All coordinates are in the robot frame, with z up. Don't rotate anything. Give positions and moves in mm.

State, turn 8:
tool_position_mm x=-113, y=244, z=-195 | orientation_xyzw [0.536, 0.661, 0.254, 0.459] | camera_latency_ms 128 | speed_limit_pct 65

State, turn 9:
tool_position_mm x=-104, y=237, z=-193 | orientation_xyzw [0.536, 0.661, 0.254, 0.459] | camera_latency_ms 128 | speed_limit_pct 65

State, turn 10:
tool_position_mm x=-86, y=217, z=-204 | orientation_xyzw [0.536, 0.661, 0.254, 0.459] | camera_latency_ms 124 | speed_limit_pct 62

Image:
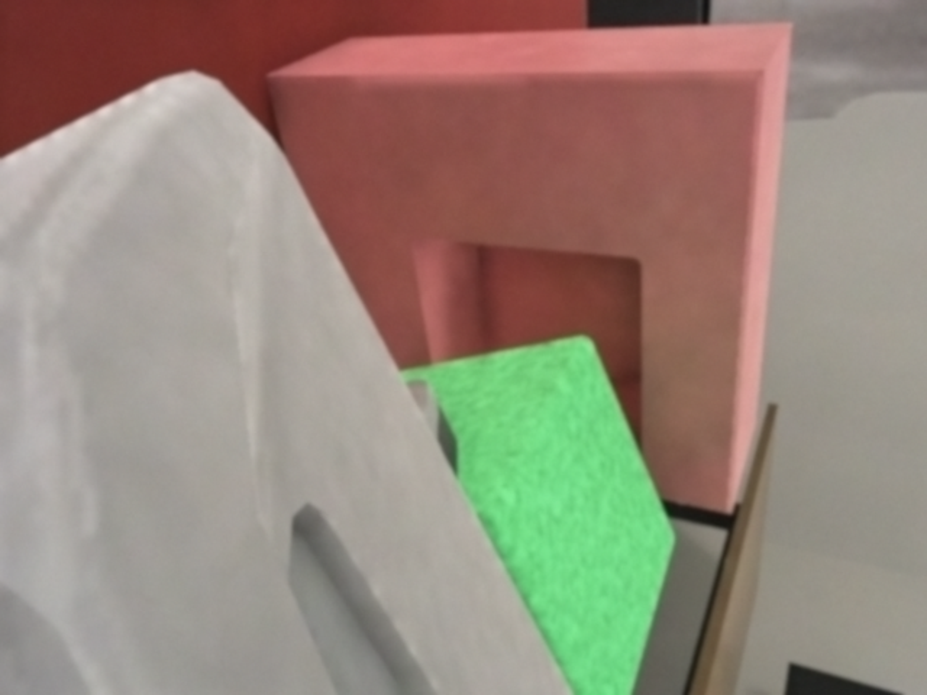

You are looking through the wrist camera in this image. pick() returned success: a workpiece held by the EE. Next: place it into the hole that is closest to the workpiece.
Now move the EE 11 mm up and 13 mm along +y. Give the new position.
x=-86, y=230, z=-193
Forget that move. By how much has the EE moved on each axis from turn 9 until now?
x=18, y=-20, z=-11
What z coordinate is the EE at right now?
-204
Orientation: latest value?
[0.536, 0.661, 0.254, 0.459]
